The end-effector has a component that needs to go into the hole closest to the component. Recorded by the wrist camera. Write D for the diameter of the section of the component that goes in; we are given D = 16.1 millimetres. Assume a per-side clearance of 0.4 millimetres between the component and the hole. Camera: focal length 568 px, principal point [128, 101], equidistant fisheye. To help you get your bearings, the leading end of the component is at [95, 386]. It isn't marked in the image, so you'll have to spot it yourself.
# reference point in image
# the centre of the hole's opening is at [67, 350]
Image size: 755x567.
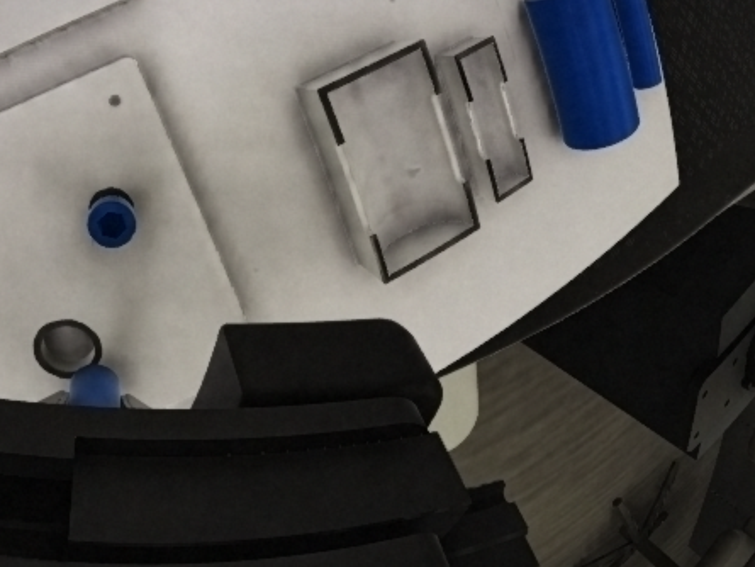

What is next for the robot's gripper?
Tilt the component's tail end 9.9° farther from the camera, pivoting on its leading end. Move the component 10 mm left and 10 mm closer to the camera. Then push it straight in.
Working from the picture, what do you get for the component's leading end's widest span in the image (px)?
51 px
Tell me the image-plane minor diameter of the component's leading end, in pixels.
45 px
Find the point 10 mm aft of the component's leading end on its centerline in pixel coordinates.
[94, 398]
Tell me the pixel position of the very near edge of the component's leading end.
[97, 363]
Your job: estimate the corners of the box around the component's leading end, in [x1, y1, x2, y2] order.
[69, 363, 120, 409]
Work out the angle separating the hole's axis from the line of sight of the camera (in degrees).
28.1°
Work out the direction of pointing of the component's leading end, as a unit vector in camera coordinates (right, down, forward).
[-0.04, 0.12, 0.99]
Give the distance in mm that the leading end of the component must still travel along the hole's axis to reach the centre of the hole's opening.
5 mm
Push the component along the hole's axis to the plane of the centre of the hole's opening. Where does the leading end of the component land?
[95, 379]
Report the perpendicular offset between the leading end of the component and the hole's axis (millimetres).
14 mm
